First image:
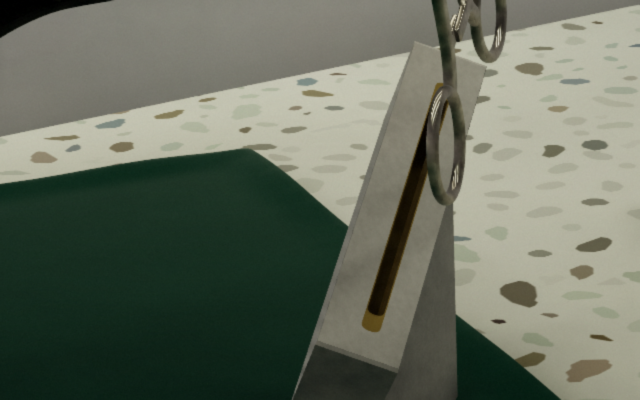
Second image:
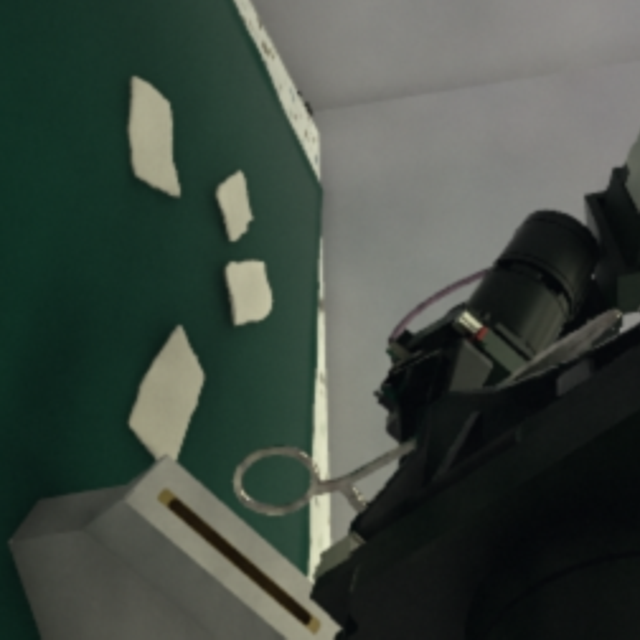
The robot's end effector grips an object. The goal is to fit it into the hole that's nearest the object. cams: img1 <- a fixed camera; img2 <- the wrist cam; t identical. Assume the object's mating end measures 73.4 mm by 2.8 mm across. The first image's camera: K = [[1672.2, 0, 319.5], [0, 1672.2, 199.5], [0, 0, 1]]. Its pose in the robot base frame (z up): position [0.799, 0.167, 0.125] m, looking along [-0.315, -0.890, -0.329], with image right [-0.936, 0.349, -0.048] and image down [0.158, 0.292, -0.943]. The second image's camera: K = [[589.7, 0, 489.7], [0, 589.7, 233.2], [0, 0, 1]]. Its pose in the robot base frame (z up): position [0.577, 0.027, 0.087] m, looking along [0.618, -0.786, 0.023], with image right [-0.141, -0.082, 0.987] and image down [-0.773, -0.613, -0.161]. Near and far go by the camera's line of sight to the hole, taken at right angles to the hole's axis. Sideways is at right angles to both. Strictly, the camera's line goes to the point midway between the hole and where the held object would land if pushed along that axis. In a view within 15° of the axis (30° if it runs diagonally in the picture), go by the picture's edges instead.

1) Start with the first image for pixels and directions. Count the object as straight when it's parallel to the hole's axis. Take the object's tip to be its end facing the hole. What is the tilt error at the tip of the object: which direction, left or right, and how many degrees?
Right, 27.3°
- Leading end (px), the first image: (478, 117)
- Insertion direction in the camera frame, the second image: [-0.70, 0.52, 0.49]
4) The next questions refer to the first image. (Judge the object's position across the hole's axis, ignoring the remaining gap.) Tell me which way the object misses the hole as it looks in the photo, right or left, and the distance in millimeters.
Right, 7.2 millimeters
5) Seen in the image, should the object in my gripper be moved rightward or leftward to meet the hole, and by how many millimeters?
Leftward, 7.2 mm
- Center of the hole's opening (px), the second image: (242, 563)
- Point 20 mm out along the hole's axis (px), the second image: (268, 550)
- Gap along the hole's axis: 4.36 cm
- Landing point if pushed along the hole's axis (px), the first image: (434, 209)
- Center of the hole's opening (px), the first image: (409, 200)
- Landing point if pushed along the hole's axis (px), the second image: (230, 580)
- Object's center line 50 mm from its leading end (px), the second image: (405, 467)
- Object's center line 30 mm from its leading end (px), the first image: (456, 26)
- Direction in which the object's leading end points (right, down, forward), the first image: [0.23, 0.69, 0.69]
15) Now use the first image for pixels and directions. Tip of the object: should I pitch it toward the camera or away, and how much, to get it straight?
Away, 2.4°
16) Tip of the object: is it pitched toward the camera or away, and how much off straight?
Toward, 2.4°
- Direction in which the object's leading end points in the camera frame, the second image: [-0.80, 0.60, 0.04]
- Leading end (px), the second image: (290, 551)
